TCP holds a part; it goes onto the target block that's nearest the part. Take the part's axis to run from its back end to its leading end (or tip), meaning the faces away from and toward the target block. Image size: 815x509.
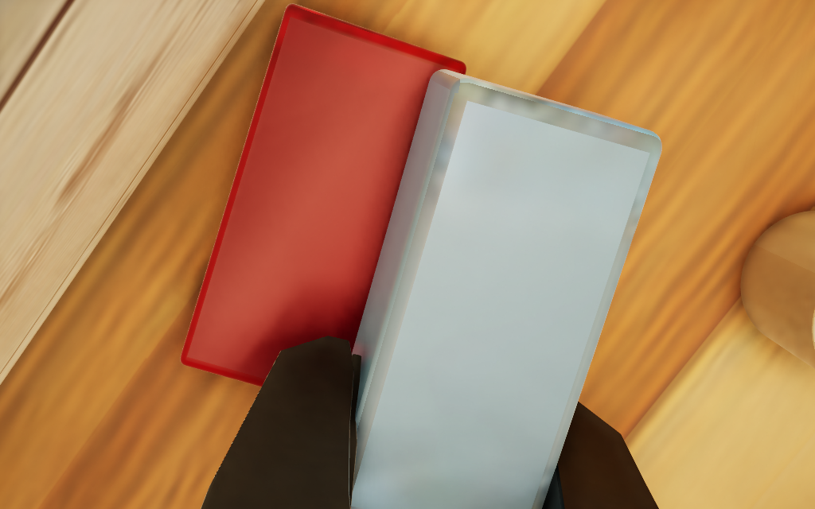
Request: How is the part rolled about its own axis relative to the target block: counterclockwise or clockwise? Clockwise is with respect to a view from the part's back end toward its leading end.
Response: counterclockwise

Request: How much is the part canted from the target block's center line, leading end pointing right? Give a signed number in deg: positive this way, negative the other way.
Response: 0

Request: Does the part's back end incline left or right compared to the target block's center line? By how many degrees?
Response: 0°

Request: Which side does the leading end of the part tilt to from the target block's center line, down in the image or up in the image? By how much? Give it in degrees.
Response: 0°

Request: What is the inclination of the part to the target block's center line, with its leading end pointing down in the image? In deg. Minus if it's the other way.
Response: 0

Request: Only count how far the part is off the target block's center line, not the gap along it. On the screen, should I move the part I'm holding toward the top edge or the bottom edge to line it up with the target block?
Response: top

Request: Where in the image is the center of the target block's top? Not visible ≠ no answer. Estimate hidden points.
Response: (319, 219)

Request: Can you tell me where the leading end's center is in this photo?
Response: (464, 277)

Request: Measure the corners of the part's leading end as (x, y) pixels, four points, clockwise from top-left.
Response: (432, 66), (606, 117), (493, 468), (328, 430)

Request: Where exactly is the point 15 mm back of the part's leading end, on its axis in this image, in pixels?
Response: (479, 303)

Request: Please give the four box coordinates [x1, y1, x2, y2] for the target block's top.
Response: [175, 2, 471, 416]

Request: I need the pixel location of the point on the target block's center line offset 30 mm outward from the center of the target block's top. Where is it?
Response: (317, 262)

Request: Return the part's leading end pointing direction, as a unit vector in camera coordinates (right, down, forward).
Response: [-0.09, -0.22, 0.97]

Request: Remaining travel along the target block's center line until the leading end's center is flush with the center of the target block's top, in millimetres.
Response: Can't tell exactly from nearly end-on: about 0 to 6 mm. A look from the side would settle it.

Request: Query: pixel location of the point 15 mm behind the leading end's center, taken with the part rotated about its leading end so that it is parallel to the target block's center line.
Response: (478, 302)

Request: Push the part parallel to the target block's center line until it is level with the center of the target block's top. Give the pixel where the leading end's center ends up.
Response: (461, 272)

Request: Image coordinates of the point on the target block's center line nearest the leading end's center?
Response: (319, 224)
